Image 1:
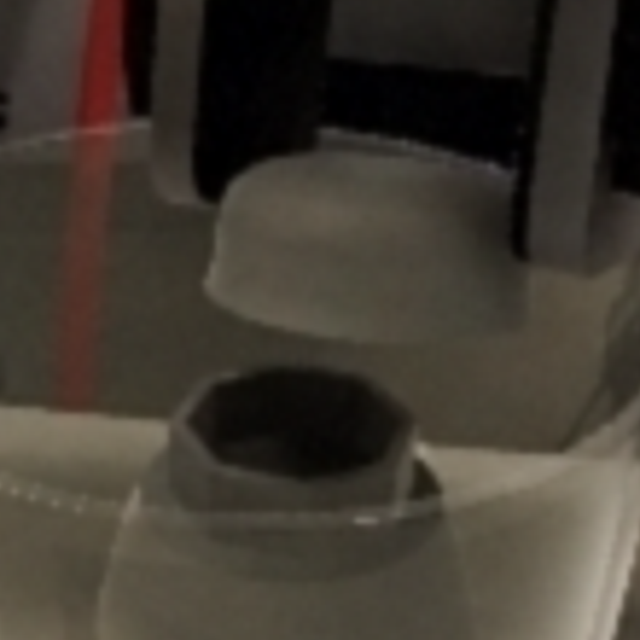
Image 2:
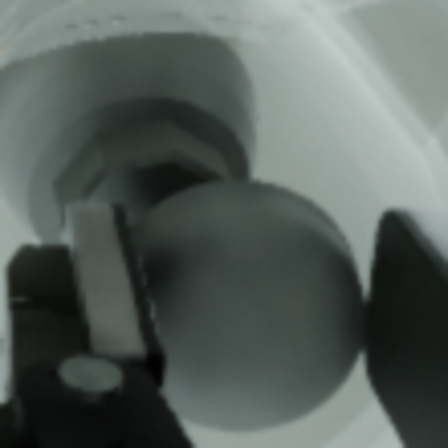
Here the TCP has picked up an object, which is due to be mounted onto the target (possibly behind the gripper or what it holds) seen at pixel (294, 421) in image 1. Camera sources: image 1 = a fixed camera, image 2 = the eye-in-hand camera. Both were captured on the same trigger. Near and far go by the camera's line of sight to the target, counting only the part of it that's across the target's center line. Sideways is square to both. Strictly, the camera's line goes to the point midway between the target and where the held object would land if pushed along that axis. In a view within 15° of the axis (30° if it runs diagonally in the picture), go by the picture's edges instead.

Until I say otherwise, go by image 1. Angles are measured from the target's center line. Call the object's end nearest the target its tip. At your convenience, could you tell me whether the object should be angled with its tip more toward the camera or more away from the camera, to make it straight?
Away

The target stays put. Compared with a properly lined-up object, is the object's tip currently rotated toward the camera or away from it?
The tip is rotated 11° toward the camera.

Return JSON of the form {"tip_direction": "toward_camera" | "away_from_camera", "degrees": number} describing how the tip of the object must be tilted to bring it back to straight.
{"tip_direction": "away_from_camera", "degrees": 11}

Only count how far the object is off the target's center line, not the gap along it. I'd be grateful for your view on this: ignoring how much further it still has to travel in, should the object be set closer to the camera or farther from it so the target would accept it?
farther

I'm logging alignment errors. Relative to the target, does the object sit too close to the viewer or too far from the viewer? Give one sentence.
It sits too close to the viewer.

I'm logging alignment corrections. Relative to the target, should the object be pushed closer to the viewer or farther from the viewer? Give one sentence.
It should be pushed farther from the viewer.

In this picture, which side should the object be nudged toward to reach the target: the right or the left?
It should be nudged toward the left.

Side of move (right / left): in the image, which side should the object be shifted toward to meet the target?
Left
